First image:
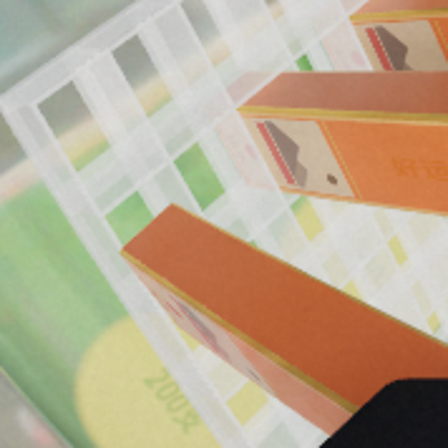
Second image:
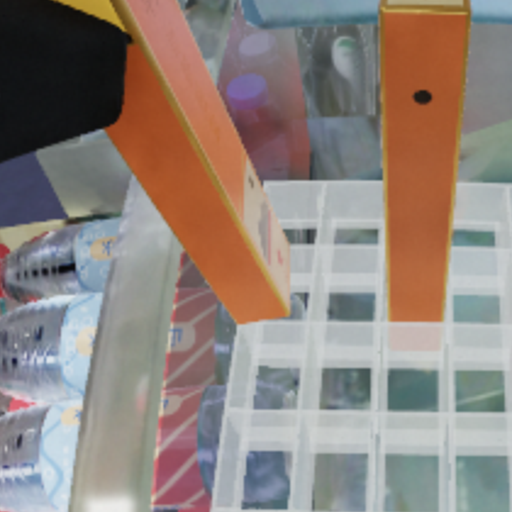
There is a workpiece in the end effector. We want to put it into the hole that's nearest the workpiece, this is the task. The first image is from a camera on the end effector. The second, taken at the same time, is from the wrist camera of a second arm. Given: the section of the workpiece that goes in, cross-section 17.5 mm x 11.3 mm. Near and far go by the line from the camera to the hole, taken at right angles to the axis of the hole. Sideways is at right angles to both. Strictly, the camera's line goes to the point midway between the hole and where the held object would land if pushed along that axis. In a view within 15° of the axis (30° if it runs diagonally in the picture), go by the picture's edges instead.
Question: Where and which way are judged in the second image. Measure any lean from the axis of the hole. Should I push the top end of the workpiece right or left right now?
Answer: Right
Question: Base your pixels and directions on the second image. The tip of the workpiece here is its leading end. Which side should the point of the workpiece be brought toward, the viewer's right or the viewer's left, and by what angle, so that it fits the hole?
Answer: The viewer's left, 8°
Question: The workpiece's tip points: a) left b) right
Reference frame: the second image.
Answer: b
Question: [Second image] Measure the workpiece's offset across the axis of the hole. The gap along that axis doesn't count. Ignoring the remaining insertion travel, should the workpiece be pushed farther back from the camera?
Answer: Yes.
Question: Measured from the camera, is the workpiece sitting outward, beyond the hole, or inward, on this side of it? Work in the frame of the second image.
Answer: Inward
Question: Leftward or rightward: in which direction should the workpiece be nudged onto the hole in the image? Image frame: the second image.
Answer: Rightward
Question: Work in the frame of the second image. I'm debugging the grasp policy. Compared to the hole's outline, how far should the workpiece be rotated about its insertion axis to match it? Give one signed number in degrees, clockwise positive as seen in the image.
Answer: 7°
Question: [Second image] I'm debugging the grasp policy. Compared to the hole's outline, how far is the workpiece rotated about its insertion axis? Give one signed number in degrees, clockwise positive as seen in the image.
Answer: -7°
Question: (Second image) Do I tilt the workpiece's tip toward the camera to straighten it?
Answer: Yes.
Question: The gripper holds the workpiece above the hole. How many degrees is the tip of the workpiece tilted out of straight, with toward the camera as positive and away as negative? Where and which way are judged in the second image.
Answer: -2°
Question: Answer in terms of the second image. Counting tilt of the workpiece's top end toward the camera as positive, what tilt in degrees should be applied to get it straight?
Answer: -2°
